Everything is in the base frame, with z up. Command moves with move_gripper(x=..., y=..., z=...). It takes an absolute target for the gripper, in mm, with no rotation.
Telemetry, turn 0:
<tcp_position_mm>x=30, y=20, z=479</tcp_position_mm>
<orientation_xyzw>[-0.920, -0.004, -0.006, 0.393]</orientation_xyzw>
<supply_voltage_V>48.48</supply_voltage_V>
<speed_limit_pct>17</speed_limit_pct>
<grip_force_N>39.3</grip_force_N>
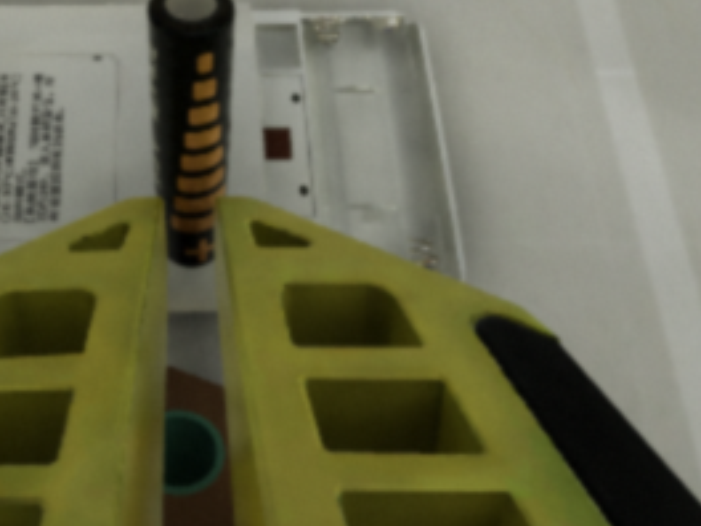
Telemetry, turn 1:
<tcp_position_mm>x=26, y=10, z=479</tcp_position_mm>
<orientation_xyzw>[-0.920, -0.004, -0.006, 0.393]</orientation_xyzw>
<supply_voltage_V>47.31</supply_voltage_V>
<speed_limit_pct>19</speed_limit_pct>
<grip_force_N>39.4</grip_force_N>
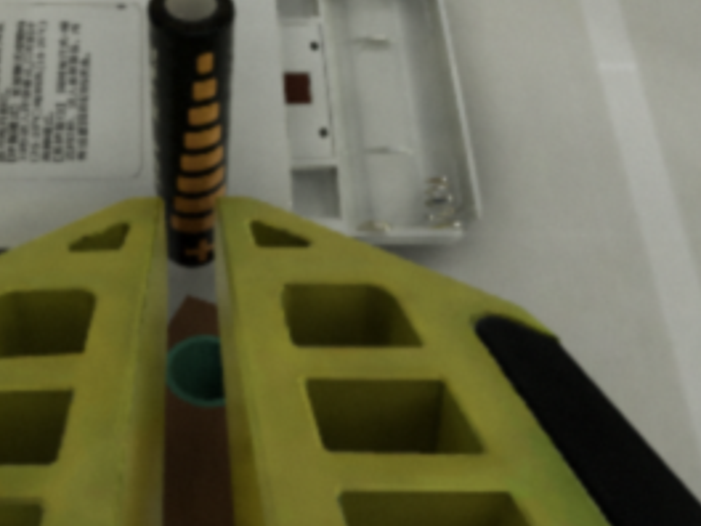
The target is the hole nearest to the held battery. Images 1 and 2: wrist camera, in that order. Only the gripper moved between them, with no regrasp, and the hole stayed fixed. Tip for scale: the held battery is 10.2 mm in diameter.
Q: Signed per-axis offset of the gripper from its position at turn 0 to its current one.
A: x=-4, y=-10, z=0
